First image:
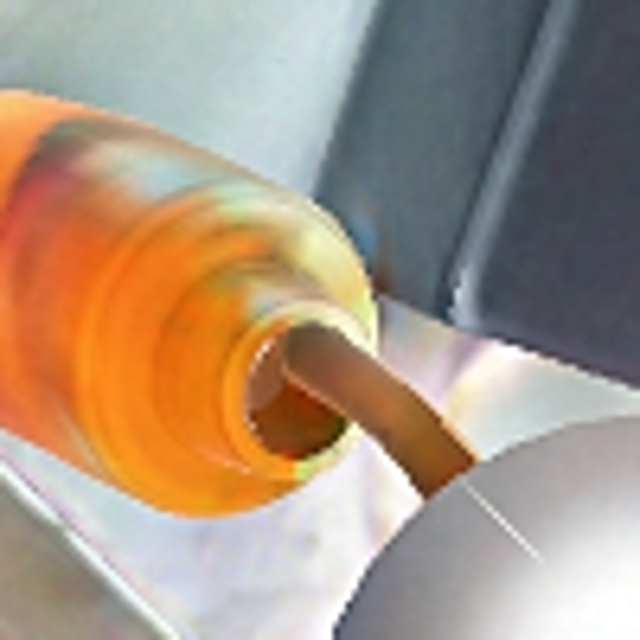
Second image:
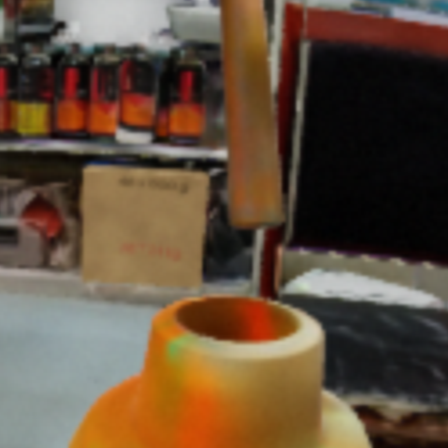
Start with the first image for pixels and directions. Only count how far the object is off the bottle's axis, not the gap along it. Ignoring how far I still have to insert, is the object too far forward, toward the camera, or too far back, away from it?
It's too far forward.
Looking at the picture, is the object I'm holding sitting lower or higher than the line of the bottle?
higher
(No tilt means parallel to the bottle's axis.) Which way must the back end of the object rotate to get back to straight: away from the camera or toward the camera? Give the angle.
Away from the camera, 14°
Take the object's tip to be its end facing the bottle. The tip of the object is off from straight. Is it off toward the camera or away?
away
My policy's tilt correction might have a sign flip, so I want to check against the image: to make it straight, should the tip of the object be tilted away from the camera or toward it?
The tip should be tilted toward the camera.
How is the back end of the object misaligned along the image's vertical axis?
Tilted down
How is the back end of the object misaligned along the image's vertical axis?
Tilted down
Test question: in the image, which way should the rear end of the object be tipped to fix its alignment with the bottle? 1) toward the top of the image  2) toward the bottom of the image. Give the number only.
1
